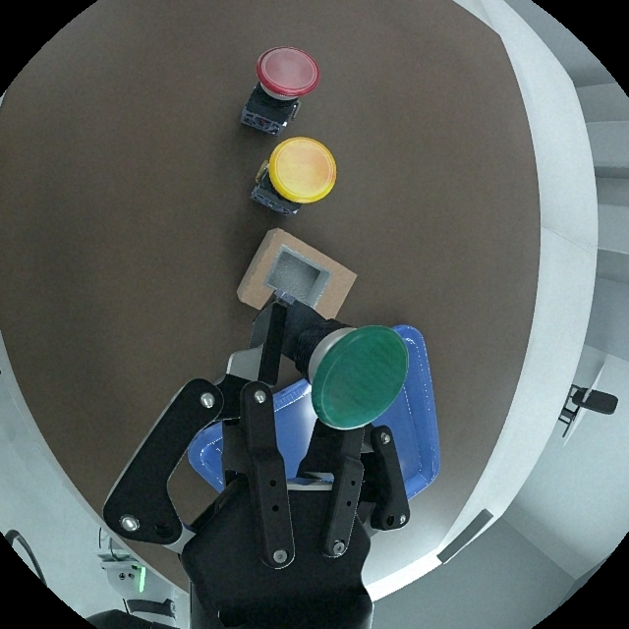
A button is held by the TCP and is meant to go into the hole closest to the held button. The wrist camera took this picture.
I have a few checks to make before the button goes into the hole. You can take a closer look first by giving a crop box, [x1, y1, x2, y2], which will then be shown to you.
[150, 190, 410, 450]
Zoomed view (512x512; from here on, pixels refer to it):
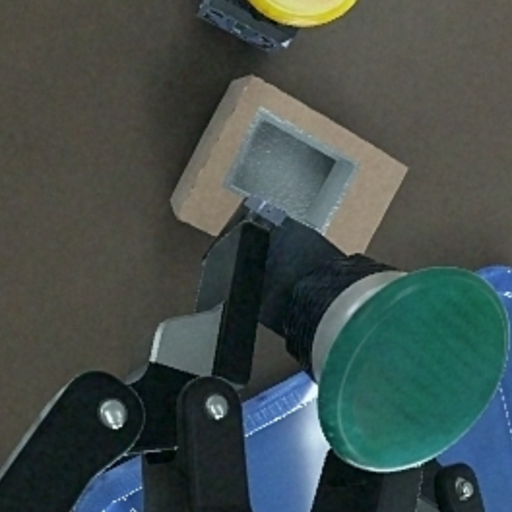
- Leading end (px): (267, 259)
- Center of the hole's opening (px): (292, 174)
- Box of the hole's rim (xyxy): [225, 113, 355, 231]
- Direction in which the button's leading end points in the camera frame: [-0.43, -0.25, 0.87]
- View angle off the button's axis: 25°
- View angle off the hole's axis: 18°
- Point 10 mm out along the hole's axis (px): (301, 177)
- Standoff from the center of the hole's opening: 32 mm
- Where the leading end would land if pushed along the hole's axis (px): (245, 235)
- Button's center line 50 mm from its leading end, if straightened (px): (327, 325)
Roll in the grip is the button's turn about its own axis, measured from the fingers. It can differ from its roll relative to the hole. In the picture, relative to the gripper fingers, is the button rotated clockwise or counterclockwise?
It's rotated clockwise.
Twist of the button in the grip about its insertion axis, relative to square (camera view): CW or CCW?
CW
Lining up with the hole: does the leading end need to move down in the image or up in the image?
Up
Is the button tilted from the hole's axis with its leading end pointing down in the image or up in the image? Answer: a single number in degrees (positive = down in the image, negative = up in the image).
-1
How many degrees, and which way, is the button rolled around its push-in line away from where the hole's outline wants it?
11° clockwise.
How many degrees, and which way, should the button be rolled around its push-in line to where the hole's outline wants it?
11° counterclockwise.
